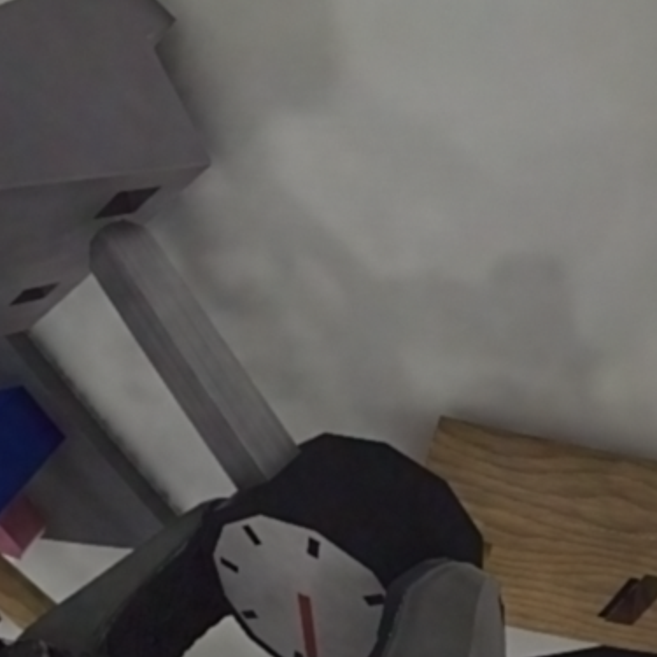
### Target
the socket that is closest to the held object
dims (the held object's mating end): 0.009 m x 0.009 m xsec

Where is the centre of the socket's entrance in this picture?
(126, 202)
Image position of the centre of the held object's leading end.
(105, 229)
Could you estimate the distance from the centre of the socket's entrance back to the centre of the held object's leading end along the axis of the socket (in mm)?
2.9
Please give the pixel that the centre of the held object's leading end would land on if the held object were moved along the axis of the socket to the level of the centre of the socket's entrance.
(99, 214)
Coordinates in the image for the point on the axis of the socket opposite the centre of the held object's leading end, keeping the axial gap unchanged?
(133, 217)
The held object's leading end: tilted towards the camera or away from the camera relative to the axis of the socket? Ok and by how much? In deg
2° towards
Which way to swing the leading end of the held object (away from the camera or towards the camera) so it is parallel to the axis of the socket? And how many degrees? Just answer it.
2° away
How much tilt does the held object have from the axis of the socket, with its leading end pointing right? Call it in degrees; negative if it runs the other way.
-10
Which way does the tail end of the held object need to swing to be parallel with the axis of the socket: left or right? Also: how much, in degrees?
10° left
